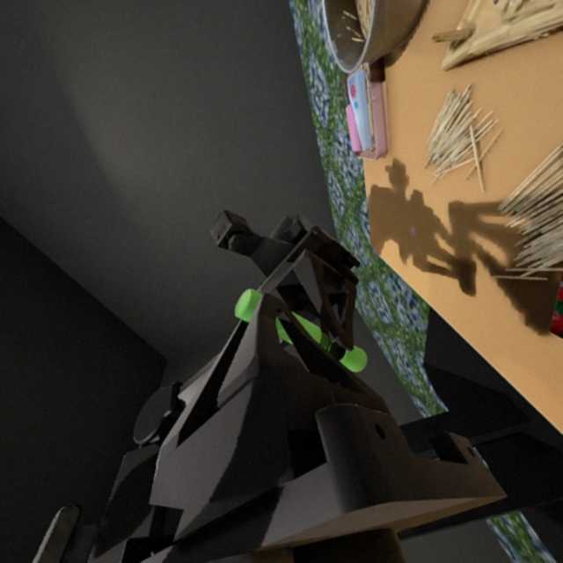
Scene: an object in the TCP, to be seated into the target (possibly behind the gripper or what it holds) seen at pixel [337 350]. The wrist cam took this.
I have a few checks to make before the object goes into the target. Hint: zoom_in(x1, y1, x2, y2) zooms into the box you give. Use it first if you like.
zoom_in(250, 300, 360, 410)
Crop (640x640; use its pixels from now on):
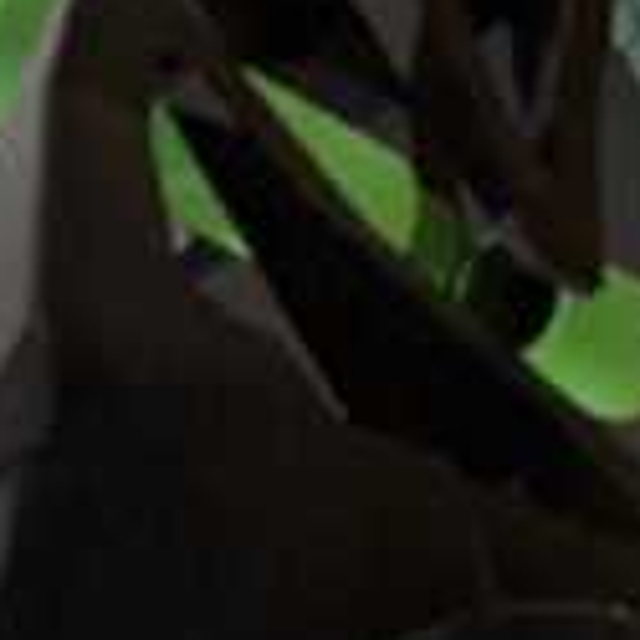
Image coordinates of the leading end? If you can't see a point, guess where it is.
[418, 255]
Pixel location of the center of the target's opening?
[509, 295]
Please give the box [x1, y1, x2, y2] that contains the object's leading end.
[376, 199, 463, 312]
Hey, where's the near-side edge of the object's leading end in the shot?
[456, 273]
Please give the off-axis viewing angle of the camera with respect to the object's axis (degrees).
49
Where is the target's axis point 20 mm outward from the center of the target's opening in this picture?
[405, 244]
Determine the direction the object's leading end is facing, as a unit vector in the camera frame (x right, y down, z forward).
[0.77, 0.49, 0.42]
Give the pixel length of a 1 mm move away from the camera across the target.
5.9
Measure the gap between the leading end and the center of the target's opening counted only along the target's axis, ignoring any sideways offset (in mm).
17
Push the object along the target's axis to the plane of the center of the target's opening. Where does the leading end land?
[507, 297]
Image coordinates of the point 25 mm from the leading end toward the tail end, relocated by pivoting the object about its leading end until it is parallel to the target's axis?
[271, 185]
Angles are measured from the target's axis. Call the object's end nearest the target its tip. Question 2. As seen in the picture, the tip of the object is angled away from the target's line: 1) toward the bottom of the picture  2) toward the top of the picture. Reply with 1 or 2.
1
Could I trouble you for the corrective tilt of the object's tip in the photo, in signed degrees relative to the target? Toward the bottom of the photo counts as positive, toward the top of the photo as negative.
-2°
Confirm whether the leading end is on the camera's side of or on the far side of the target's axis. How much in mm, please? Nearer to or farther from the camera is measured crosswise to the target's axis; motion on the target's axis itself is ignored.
0 mm
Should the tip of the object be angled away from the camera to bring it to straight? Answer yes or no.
yes
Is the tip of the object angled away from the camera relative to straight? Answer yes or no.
no
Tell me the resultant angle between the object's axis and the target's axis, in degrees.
3
